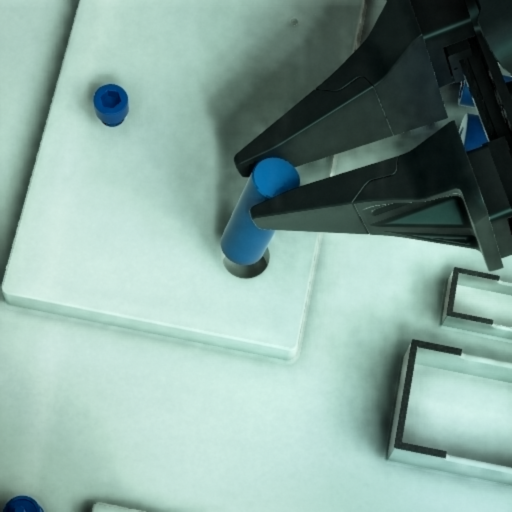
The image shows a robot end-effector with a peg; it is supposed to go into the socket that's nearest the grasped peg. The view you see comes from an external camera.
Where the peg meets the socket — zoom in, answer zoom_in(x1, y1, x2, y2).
zoom_in(150, 160, 330, 340)
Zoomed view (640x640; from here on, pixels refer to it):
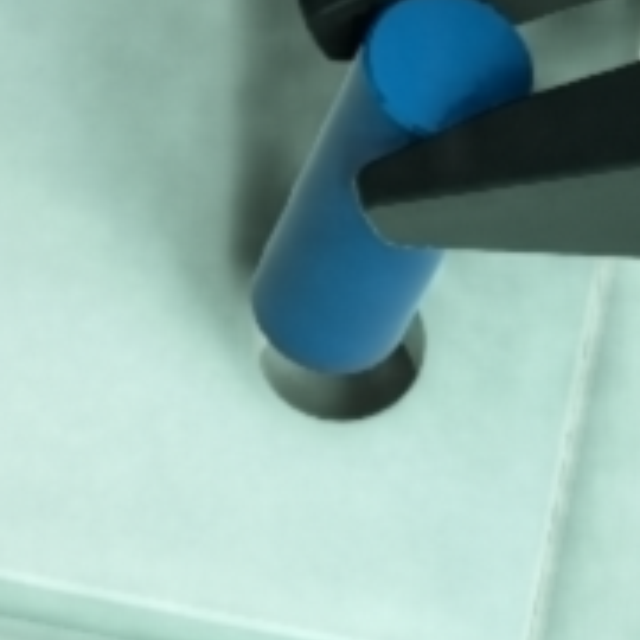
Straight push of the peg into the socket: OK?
No. Swing the peg's tail end 10 degrees left and 7 degrees toward the camera, pivoting on its leading end. Shift the peg 0.0015 m right. Then push it straight in.
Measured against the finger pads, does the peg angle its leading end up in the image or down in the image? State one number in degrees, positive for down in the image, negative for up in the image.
-1
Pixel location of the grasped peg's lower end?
[328, 304]
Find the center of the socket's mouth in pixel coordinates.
[340, 340]
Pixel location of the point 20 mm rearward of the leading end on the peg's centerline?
[375, 211]
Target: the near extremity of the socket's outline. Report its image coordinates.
[332, 420]
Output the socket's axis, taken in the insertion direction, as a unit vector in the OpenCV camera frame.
[-0.04, 0.34, 0.94]
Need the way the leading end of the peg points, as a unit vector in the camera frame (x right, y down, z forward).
[-0.23, 0.43, 0.87]
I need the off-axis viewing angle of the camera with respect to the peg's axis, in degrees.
29 degrees
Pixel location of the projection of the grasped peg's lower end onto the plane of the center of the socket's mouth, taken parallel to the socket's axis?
[324, 340]
